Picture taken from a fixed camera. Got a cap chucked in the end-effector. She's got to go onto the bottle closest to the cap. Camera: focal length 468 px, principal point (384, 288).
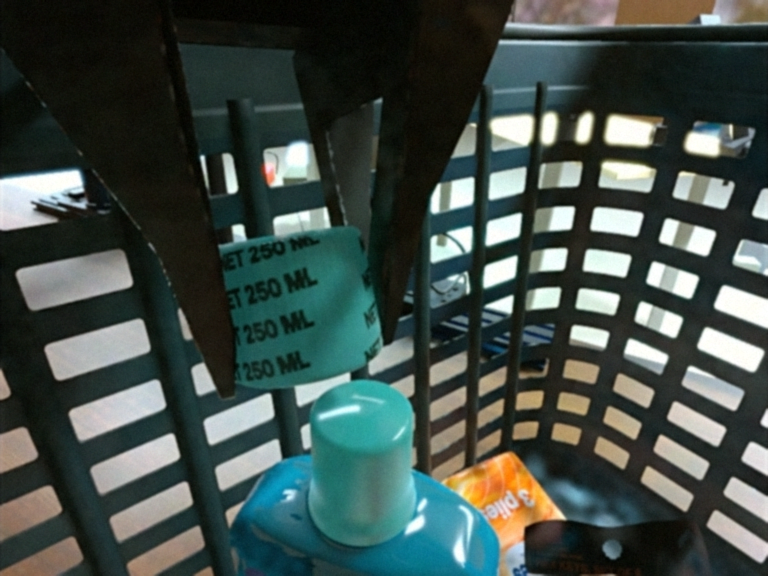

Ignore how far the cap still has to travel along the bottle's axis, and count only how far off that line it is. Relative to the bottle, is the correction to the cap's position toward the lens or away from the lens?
Toward the lens
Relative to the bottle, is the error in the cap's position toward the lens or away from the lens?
Away from the lens
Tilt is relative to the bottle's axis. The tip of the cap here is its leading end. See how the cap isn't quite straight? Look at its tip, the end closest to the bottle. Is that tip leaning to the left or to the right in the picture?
Right
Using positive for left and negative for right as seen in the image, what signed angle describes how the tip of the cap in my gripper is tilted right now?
-6.8°
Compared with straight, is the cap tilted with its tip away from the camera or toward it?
It's tilted with its tip toward the camera.
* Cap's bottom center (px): (309, 362)
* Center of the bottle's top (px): (361, 410)
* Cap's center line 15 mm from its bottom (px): (297, 296)
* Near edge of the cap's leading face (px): (302, 390)
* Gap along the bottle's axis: 13.1 mm
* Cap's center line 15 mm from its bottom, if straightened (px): (305, 303)
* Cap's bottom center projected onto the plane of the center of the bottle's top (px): (312, 407)
